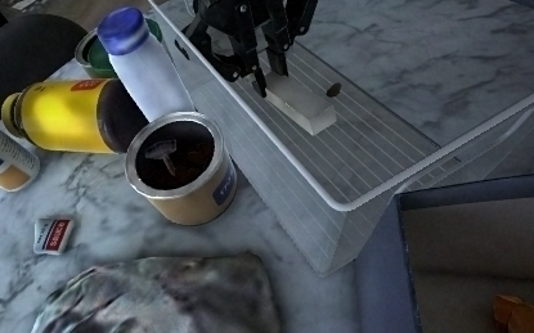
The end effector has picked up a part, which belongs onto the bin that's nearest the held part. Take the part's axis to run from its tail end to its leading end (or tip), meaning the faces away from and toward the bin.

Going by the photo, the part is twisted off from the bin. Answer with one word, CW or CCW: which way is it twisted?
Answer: CW

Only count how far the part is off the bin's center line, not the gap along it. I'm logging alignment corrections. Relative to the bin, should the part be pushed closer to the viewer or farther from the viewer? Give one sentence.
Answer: It should be pushed closer to the viewer.

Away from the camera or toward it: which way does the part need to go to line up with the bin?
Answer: toward

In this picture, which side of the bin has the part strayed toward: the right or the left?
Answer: It has strayed toward the left.

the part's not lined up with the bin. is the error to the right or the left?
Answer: to the left

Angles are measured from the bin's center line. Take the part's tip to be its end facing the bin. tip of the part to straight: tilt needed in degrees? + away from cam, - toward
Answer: +10°

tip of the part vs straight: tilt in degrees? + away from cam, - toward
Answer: -10°

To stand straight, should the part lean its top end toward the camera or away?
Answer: toward

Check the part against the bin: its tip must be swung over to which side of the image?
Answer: Left

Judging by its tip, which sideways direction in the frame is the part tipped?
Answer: Right
